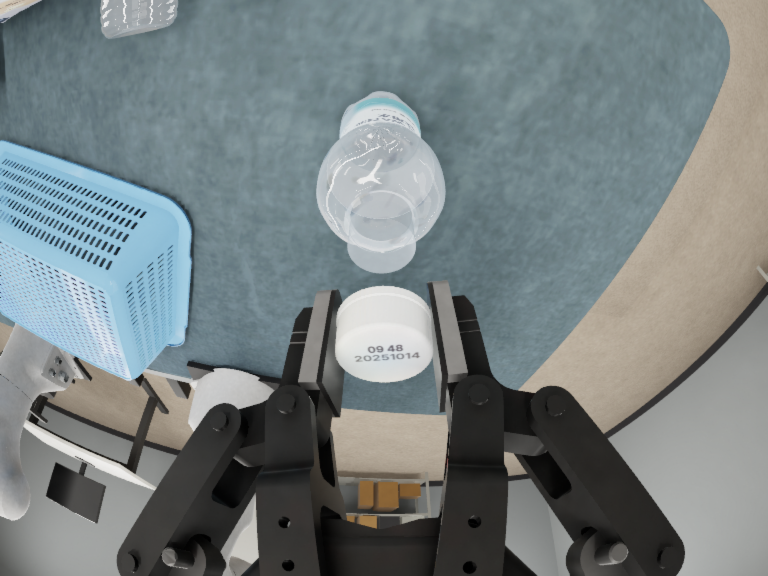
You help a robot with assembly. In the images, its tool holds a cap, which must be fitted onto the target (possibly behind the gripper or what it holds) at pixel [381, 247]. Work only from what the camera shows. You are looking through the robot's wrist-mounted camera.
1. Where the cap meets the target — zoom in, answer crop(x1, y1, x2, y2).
crop(280, 180, 500, 400)
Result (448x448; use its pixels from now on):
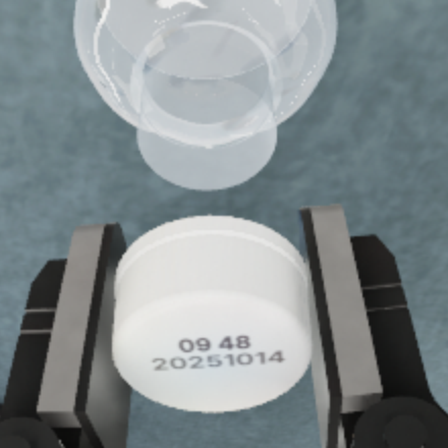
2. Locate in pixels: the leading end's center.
(211, 286)
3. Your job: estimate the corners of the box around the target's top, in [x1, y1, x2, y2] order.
[137, 78, 277, 190]
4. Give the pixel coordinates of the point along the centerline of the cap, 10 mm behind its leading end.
(212, 336)
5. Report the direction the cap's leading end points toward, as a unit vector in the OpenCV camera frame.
[0.00, -0.67, 0.74]
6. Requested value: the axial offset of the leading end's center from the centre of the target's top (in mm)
26.6 mm
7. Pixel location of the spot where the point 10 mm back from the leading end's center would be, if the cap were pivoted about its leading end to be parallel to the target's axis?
(212, 337)
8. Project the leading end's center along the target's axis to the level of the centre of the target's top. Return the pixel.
(209, 177)
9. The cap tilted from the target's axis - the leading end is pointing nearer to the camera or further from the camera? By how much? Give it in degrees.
further, 1.5°
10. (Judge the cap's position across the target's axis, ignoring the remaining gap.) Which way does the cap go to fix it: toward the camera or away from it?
Toward the camera, 9.3 mm.
